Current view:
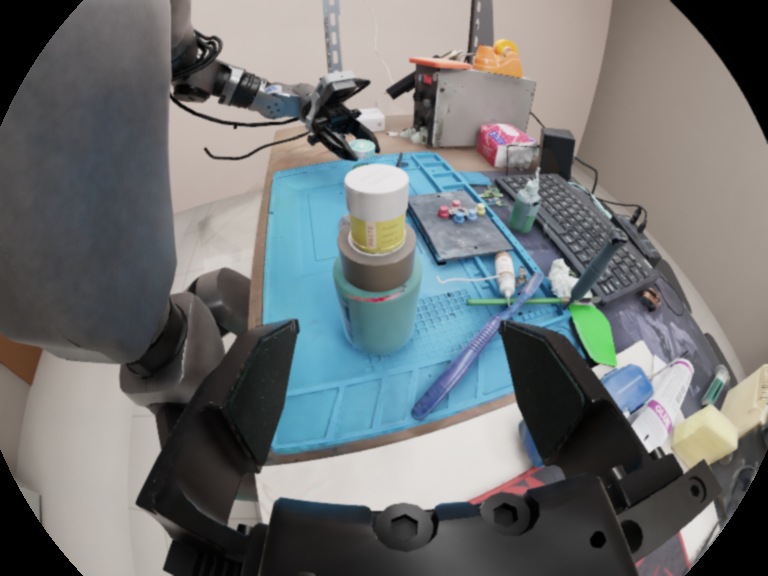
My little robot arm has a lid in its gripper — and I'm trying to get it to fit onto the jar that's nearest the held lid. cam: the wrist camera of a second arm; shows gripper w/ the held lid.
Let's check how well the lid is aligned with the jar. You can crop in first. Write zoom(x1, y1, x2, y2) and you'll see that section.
zoom(300, 120, 400, 220)
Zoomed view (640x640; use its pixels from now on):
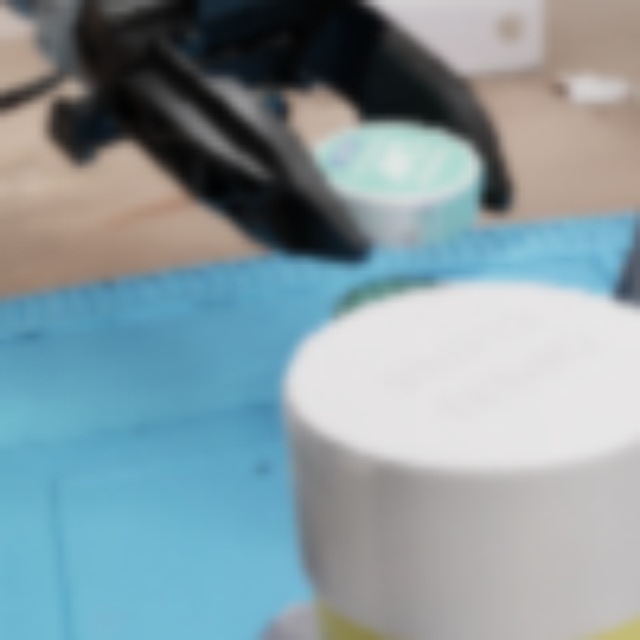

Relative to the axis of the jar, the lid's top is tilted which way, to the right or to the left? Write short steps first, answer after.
Bottom at (392, 207)
10 mm back along its center line: (394, 168)
If it were straight, that would be at (390, 166)
The difference has a component of 3.9 px to the right
At about 4.62 px/mm, that's 3.9 / 4.62 = 0.8 mm
Its top leans asin(0.8 / 10) = 5° that way, so its bottom points to the left
Final answer: Right

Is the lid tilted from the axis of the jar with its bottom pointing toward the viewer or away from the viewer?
Away

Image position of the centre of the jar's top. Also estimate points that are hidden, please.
(404, 306)

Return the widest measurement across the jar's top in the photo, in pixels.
143 px

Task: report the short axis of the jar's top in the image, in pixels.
59 px

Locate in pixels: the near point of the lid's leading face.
(393, 249)

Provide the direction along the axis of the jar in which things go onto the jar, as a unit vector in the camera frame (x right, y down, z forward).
[0.00, 0.65, 0.76]

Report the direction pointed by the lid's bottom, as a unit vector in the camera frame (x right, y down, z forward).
[-0.09, 0.56, 0.82]

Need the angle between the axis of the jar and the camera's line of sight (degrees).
64°

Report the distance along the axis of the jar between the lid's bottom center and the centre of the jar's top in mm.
24.1 mm

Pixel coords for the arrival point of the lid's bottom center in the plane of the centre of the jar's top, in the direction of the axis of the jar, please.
(397, 302)
